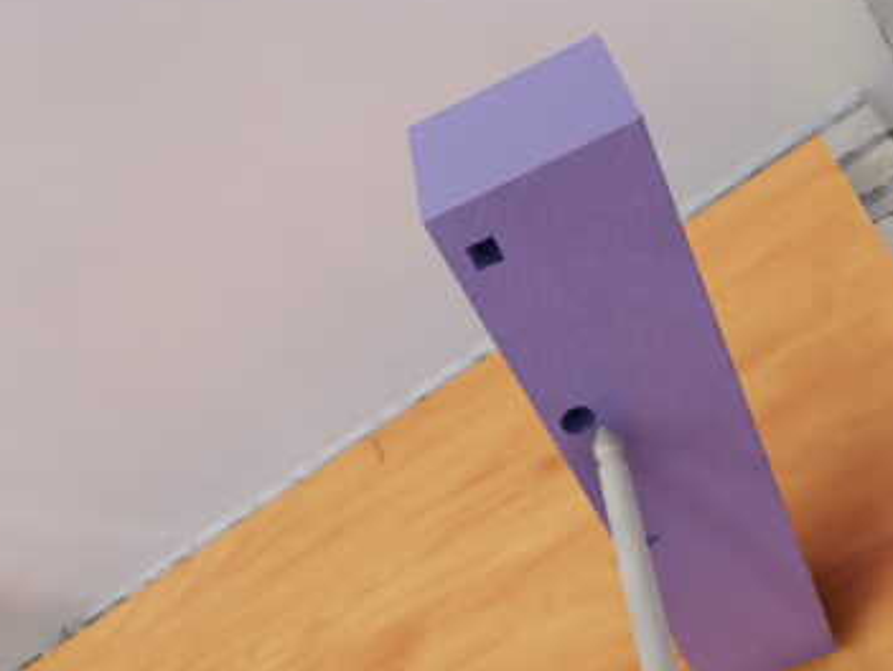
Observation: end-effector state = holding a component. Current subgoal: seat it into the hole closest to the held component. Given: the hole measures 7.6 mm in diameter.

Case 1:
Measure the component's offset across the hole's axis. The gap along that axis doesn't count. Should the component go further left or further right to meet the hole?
left
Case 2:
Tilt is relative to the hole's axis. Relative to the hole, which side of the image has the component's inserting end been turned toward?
Right
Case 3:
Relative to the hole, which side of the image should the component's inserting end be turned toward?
Left
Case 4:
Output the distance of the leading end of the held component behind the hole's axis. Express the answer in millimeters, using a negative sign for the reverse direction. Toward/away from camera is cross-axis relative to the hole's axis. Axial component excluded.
4.4
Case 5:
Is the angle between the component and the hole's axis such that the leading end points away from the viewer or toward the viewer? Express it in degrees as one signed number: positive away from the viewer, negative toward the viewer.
-1
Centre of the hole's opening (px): (578, 420)
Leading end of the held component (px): (603, 429)
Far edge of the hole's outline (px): (582, 432)
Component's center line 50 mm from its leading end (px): (649, 624)
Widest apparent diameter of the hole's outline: 36 px
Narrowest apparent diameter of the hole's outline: 26 px
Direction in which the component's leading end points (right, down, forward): [-0.11, -0.72, 0.68]
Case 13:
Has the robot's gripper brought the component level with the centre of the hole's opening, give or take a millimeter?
Yes
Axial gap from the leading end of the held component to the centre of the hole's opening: 0.2 mm
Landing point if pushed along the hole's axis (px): (603, 428)
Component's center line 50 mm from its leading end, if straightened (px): (662, 617)
